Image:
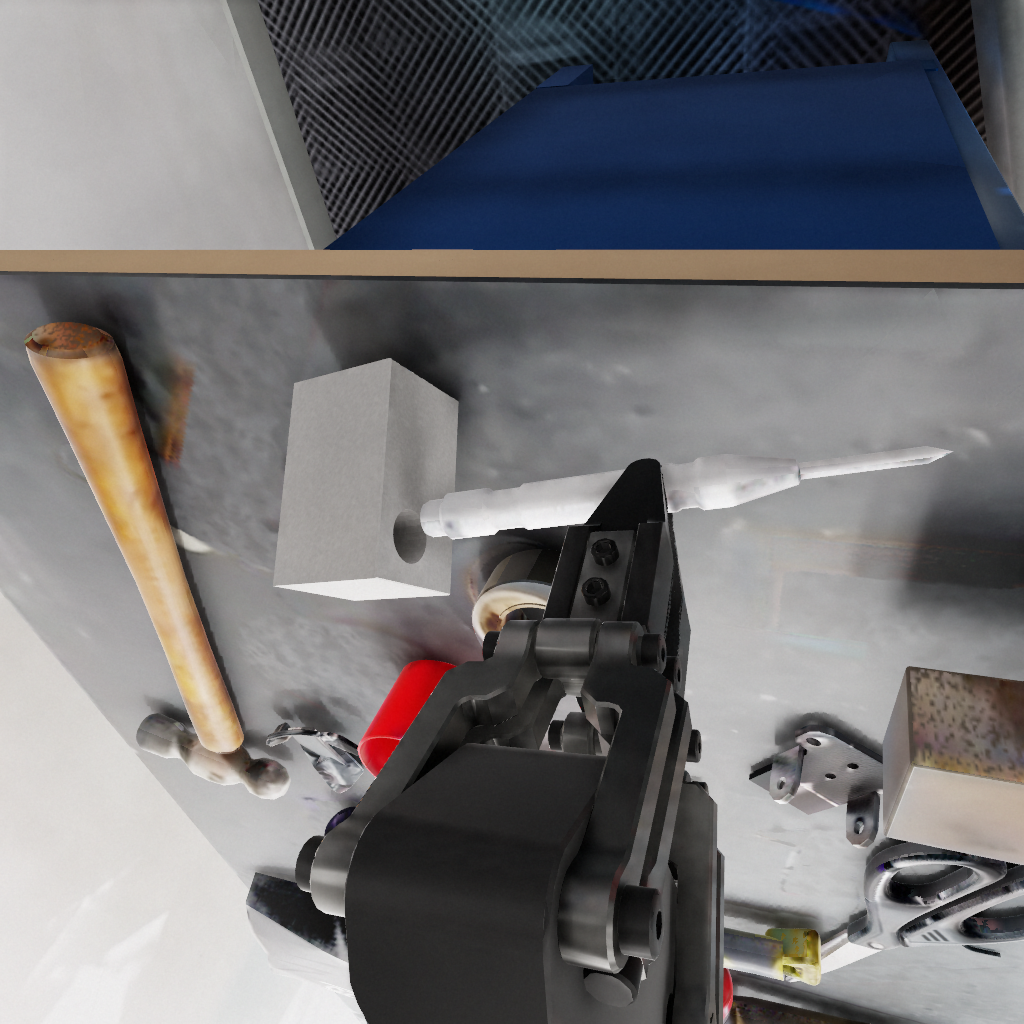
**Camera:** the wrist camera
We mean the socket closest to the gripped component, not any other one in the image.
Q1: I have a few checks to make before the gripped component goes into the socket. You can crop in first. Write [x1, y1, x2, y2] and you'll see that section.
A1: [350, 420, 580, 650]
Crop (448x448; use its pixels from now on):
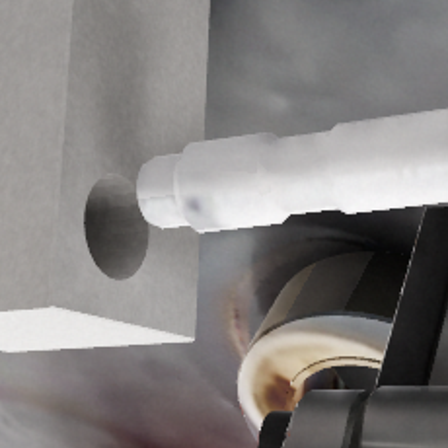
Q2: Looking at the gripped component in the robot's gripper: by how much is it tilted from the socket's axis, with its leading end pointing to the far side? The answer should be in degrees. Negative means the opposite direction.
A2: -10
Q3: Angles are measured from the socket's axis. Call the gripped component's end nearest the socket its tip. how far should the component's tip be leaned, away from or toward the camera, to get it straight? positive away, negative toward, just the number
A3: +10°
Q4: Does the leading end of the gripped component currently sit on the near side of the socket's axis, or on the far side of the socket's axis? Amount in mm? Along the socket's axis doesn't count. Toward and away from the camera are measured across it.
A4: far side, 1.8 mm
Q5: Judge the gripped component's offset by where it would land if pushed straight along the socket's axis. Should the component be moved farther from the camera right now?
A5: No
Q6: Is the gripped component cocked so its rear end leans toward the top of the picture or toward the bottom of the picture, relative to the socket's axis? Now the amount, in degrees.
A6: up, 1°
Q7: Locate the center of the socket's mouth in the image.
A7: [117, 226]
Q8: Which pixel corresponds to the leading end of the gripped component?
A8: [148, 194]
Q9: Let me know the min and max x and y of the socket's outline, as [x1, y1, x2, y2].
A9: [83, 173, 149, 280]
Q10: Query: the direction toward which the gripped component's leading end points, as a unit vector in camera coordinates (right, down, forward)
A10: [-0.94, 0.12, 0.33]
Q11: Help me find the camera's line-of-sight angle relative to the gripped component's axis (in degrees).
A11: 64°
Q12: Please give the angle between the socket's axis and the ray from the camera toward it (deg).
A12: 53°
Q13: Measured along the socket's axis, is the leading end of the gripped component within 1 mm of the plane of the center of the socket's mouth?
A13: no
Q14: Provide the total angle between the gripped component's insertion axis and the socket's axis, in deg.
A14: 10°
